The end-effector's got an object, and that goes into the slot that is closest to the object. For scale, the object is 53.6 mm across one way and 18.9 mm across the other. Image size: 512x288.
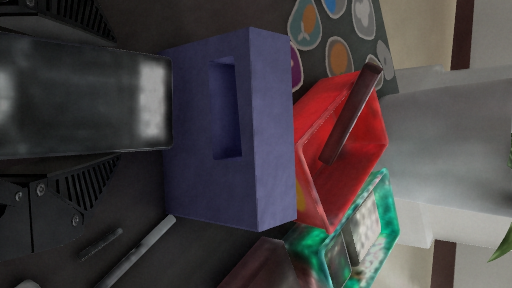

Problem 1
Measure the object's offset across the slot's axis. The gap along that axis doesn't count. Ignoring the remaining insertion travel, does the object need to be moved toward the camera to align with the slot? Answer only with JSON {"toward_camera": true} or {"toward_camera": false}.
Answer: {"toward_camera": true}

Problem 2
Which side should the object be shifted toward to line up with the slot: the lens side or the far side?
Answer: the lens side

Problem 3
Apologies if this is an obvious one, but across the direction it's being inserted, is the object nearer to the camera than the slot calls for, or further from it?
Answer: further

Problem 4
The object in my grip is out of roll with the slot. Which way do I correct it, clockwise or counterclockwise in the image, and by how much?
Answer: Counterclockwise, by 4.5°.

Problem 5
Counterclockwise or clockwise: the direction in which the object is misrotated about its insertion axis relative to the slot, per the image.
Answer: clockwise

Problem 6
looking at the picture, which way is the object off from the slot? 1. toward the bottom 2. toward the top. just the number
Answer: 2

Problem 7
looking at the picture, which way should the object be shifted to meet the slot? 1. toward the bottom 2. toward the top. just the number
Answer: 1
